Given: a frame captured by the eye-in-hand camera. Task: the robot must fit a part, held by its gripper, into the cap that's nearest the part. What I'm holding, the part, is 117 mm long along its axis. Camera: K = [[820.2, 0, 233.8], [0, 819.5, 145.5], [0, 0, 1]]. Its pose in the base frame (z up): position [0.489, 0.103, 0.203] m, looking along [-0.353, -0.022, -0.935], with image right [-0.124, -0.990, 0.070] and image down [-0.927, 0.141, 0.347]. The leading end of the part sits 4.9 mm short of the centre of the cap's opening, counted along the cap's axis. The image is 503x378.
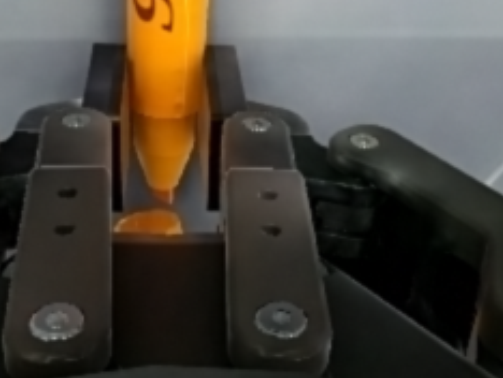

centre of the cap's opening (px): (146,224)
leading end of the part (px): (164,202)
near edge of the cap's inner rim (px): (148,237)
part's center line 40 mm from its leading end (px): (169,46)
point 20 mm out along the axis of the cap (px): (131,150)
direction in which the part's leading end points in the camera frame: [-0.06, 0.89, 0.44]
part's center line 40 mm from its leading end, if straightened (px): (134,44)
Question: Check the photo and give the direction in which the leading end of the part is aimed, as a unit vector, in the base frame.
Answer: [-0.98, 0.18, -0.11]
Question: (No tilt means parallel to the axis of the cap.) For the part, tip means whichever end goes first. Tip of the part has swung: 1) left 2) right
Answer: 1
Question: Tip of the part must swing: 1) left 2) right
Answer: 2
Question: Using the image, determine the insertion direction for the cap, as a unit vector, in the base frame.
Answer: [-1.00, -0.02, -0.03]
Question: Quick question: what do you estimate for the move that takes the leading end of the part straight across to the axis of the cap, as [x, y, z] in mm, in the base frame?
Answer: [-0.1, 5.3, 0.7]
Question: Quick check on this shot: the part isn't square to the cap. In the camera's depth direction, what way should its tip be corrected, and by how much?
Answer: Toward the camera, 6°
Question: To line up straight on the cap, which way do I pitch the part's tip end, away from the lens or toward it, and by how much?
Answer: Toward the lens, 6°
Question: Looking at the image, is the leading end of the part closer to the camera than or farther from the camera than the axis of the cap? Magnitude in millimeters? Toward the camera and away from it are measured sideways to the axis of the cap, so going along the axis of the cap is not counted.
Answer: farther, 0.2 mm
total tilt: 12°
